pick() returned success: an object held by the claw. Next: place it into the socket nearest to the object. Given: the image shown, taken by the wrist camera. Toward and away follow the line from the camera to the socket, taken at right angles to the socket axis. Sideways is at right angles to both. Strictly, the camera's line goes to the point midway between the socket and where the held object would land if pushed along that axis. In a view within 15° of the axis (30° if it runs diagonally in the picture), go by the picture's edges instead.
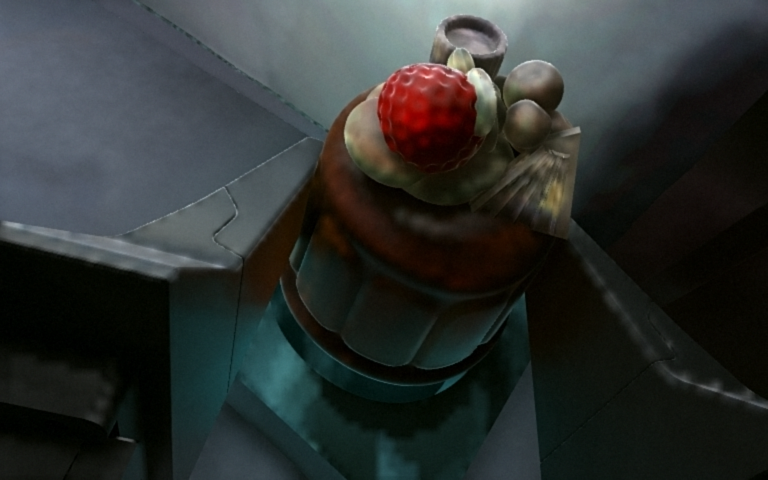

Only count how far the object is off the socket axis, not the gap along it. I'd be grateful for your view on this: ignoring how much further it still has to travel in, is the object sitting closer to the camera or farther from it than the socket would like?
farther
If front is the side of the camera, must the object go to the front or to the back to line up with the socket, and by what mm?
To the front, 0.7 mm.
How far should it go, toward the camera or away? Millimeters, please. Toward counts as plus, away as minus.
+0.7 mm
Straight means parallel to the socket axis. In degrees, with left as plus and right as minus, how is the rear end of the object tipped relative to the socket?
+4°
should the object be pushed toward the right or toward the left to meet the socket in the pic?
toward the left
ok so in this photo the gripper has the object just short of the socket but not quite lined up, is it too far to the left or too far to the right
too far to the right
